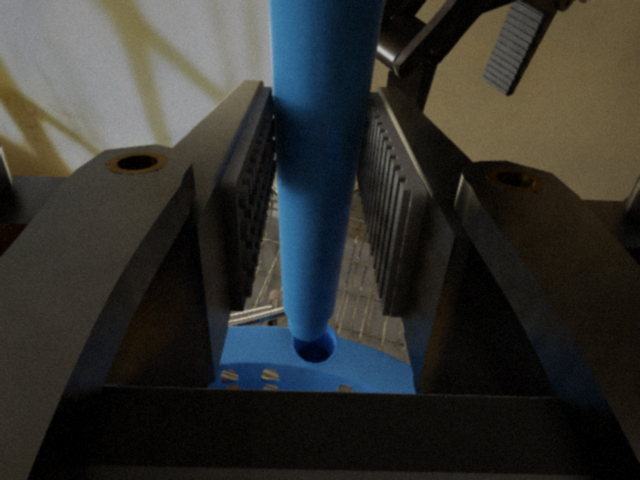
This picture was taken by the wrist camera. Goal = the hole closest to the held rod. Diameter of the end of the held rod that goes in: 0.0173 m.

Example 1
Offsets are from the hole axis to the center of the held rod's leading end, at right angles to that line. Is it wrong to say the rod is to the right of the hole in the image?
Yes
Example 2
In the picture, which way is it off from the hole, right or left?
left
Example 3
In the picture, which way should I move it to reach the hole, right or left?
right
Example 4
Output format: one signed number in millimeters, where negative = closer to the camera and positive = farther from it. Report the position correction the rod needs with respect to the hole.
-2
